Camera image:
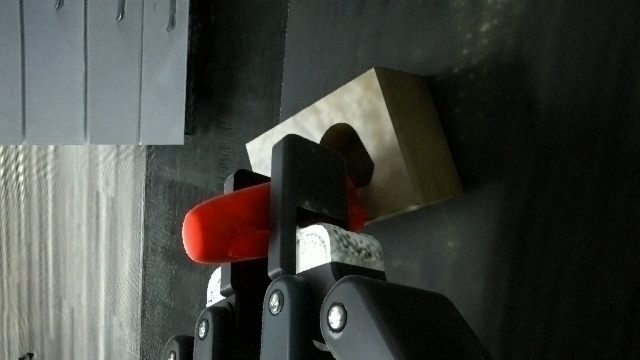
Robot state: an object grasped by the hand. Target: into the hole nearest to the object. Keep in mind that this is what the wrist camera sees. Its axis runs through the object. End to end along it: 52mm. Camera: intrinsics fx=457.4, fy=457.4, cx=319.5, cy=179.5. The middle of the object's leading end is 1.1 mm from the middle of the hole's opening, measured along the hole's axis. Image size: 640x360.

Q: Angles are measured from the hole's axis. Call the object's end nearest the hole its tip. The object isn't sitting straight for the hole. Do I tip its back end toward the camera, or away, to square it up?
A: Toward
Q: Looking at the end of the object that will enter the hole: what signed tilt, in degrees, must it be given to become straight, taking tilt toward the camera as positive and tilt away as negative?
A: -5.2°
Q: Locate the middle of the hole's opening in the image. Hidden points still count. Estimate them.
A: (342, 161)
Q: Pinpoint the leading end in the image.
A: (342, 206)
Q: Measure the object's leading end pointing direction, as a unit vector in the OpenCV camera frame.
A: [0.72, -0.11, 0.69]
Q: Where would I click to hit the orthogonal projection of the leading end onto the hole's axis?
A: (339, 161)
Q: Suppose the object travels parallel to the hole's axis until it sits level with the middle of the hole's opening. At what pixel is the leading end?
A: (344, 205)
